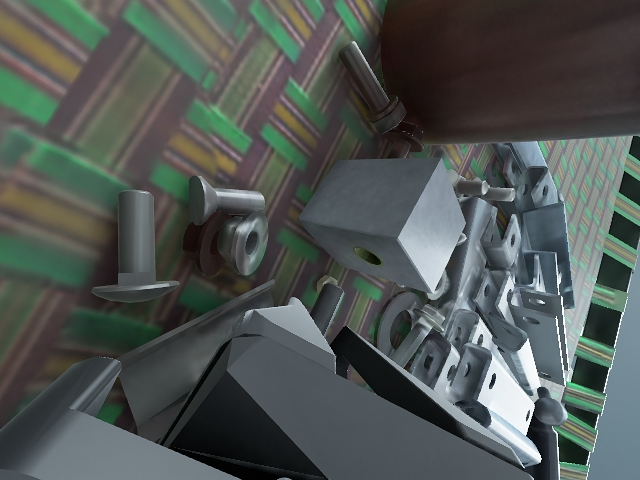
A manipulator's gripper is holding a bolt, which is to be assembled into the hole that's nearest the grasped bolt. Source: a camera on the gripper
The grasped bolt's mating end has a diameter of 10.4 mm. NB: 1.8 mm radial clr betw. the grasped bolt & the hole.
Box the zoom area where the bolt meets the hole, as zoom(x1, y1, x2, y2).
zoom(280, 190, 440, 350)
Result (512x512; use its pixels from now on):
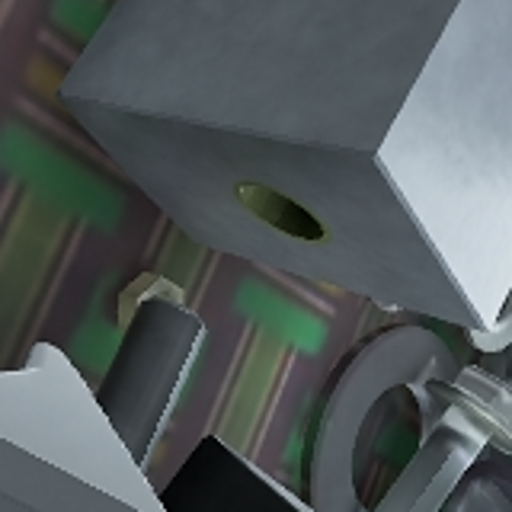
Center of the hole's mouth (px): [281, 213]
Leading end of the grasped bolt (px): [176, 310]
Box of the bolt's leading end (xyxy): [142, 292, 210, 328]
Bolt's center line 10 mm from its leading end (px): [146, 375]
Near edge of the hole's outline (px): [290, 199]
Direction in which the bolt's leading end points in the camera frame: [0.42, -0.82, 0.39]
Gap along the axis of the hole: 21 mm
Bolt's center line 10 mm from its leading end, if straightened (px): [139, 372]
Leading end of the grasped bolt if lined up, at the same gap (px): [212, 335]
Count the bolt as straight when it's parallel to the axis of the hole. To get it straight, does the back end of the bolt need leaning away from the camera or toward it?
Away from the camera
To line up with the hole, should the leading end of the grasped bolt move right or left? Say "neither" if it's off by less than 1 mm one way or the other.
Right
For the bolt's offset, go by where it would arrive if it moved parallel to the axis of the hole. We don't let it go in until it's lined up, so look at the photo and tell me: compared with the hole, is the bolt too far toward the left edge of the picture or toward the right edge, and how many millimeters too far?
Toward the left edge, 6 mm
